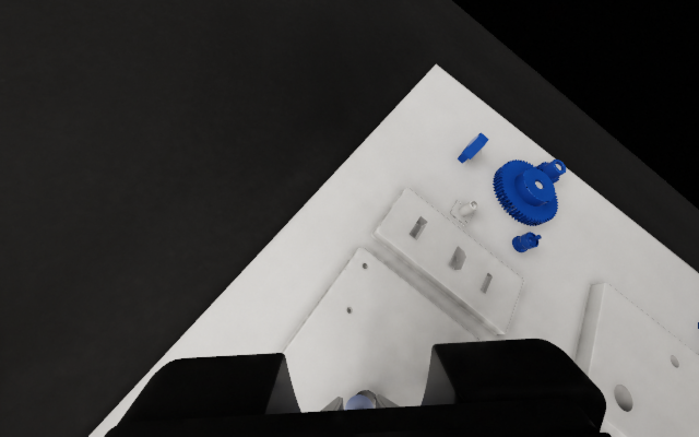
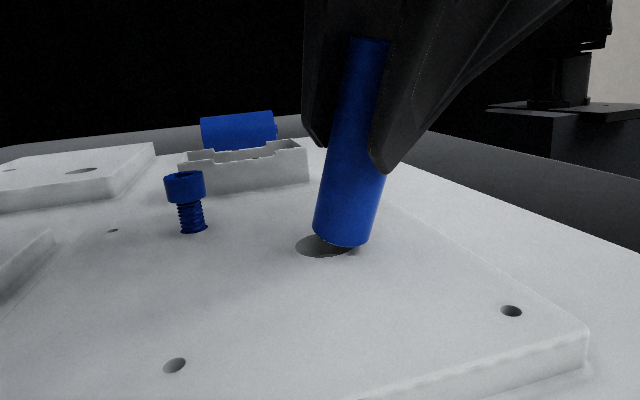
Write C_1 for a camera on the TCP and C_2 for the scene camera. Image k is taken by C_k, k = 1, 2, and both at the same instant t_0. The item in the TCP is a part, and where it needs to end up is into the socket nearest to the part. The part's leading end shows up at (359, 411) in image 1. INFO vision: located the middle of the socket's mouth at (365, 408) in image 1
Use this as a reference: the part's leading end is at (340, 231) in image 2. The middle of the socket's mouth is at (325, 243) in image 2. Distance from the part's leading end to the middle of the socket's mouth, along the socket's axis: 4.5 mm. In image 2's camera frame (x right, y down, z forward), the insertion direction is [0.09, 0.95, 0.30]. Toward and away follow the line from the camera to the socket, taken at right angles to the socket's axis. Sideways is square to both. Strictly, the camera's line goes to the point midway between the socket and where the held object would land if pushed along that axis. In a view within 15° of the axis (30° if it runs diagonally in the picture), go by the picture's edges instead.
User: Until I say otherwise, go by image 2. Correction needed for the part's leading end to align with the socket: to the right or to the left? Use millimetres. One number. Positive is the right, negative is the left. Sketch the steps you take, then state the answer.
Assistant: Leading end at (340, 231), socket at (325, 243)
Gap along the axis ≈ 4.5 mm
Pushed straight in, it lands at (341, 246)
Its miss has a component of 15.9 px to the right
Scale that way ≈ 3.56 px/mm
Offset = 15.9 / 3.56 = 4.5 mm
Final answer: -4.5
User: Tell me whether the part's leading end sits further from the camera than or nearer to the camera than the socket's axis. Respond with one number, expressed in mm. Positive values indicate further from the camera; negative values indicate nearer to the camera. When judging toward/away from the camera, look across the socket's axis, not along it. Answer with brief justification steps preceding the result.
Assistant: Image 2: leading end at (340, 231), socket at (325, 243)
Image 1: leading end at (359, 411), socket at (365, 408)
Let g be the gap along the axis, d the offset away from image 2's camera, and s the offset to the right in image 2
s ≈ 4.5 mm
In image 2 it looks 2.9 mm out along the axis: 0.91 g + 0.4 d - 0.01 s = 2.9
In image 1 it looks -2.5 mm out along the axis: 0.37 g + 0.83 d - 0.41 s = -2.5
Solving: g = 4.5 mm, d = -2.8 mm
Final answer: -2.8
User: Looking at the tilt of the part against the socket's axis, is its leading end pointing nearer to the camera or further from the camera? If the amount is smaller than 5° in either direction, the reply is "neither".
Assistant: Further
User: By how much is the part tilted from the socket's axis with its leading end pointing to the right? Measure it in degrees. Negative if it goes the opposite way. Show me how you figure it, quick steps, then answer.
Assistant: Leading end at (340, 231)
30 mm back along its center line: (366, 125)
If it were straight, that would be at (331, 120)
The difference has a component of 33.2 px to the right
At about 4.1 px/mm, that's 33.2 / 4.1 = 8.1 mm
Its back end leans asin(8.1 / 30) = 16° that way, so its leading end points to the left
Final answer: -16
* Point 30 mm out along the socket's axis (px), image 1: (387, 418)
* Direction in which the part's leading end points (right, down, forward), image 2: [-0.18, 0.88, 0.44]
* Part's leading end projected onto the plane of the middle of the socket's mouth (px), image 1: (356, 410)
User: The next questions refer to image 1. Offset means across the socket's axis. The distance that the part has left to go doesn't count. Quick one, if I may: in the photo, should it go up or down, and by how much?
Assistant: Up, 2.8 mm
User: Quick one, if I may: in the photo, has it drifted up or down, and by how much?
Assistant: Down, 2.8 mm
